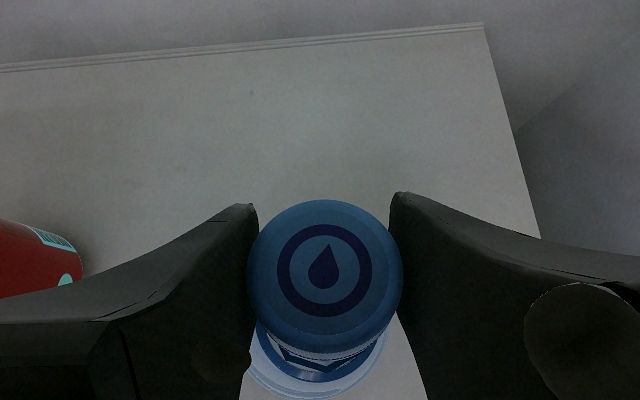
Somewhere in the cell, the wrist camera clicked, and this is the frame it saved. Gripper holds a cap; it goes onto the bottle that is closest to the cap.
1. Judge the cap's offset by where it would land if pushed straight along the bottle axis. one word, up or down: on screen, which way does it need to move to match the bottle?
down

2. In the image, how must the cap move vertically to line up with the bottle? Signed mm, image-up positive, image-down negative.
-6.1 mm

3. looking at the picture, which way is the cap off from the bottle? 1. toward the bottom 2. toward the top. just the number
2

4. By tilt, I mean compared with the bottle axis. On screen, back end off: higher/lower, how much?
Higher, 10.5°

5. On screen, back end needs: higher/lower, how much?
Lower, 10.5°

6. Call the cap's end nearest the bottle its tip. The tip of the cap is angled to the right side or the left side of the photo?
It is angled to the right side.

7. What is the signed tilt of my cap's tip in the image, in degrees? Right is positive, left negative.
3.5°
